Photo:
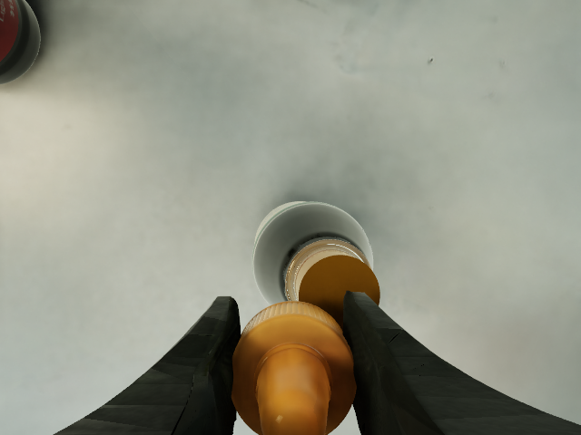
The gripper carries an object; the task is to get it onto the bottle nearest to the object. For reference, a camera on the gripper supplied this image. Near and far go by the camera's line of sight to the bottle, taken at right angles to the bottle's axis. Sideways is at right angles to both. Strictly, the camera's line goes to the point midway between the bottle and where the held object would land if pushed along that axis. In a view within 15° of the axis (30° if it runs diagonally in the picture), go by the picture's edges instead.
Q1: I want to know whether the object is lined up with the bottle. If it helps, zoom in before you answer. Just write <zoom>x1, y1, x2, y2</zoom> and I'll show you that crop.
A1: <zoom>160, 135, 460, 435</zoom>
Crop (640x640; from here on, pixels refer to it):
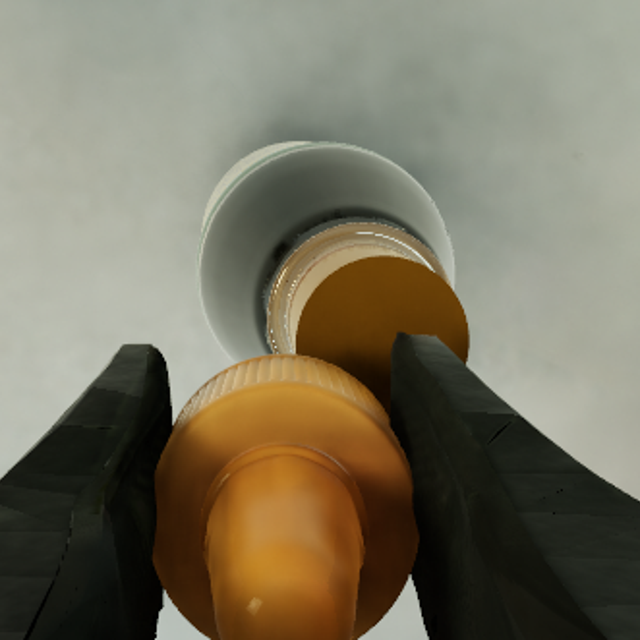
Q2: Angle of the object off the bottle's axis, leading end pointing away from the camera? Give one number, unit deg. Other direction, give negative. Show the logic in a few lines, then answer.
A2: If it were straight, the object would be seen about 21° from end-on
It's seen about 15° from end-on
Its back end leans 21 - 15 = 6° closer to the camera, so its leading end points farther from the camera
So: 6
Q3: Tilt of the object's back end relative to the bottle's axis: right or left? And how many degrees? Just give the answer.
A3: 1° left
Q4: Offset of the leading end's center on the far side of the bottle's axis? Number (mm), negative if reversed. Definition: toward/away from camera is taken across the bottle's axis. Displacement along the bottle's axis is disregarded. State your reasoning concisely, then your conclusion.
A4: Leading end at (282, 474), bottle at (383, 343)
Gap along the axis ≈ 13.3 mm
Pushed straight on, it lands at (276, 440)
Its miss has a component of 43.9 px farther from the camera
Scale that way ≈ 6.86 px/mm
Offset = 43.9 / 6.86 = 6.4 mm
So: 6.4
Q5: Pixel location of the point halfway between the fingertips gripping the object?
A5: (279, 399)
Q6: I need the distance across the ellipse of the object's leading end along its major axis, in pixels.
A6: 244
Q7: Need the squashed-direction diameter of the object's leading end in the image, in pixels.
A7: 239
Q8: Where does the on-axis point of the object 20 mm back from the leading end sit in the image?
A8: (283, 525)
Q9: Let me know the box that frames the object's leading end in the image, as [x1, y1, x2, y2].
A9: [162, 353, 403, 597]
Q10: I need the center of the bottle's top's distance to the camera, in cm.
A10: 13.4 cm
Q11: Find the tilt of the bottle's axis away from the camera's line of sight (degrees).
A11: 16
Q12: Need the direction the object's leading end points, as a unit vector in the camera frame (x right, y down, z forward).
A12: [0.00, 0.05, 1.00]
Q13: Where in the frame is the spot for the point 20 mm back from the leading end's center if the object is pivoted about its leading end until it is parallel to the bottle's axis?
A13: (296, 543)
